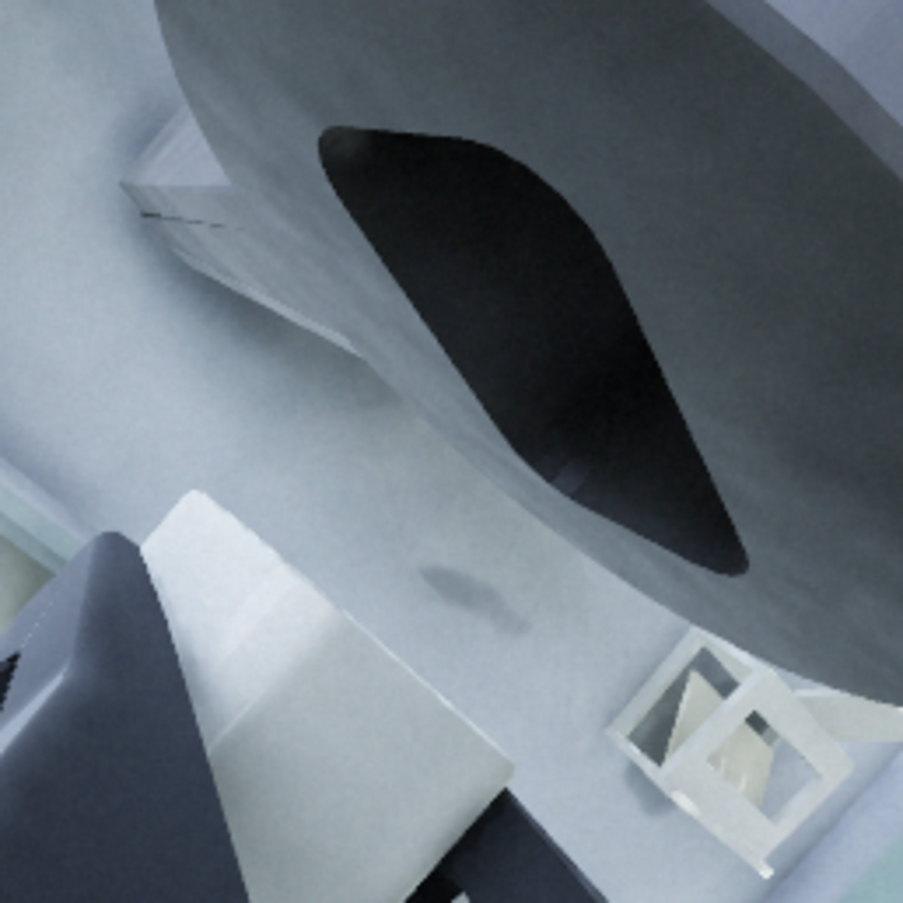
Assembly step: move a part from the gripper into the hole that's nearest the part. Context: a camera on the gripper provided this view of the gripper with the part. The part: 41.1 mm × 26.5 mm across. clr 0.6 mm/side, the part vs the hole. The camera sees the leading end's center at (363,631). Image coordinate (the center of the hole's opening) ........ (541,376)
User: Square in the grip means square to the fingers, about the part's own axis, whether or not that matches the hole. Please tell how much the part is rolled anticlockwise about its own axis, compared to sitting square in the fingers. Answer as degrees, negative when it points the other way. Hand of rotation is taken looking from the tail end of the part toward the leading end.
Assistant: -9
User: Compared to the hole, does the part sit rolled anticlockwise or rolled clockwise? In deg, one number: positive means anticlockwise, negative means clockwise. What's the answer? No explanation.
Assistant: 3
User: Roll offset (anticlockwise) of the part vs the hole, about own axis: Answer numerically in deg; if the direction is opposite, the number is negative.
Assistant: 3
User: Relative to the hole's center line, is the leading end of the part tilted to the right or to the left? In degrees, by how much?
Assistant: left, 1°
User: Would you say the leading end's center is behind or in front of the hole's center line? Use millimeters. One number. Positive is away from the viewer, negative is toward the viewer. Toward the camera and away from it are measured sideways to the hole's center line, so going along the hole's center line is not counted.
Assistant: 23
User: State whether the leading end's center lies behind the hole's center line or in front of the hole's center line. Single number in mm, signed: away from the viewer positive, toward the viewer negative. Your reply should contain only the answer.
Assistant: 23
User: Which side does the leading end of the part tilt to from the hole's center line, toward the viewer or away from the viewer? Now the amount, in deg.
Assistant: 0°
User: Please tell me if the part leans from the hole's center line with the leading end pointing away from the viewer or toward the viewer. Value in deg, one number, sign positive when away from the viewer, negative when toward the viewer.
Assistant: 0
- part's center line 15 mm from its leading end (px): (266,744)
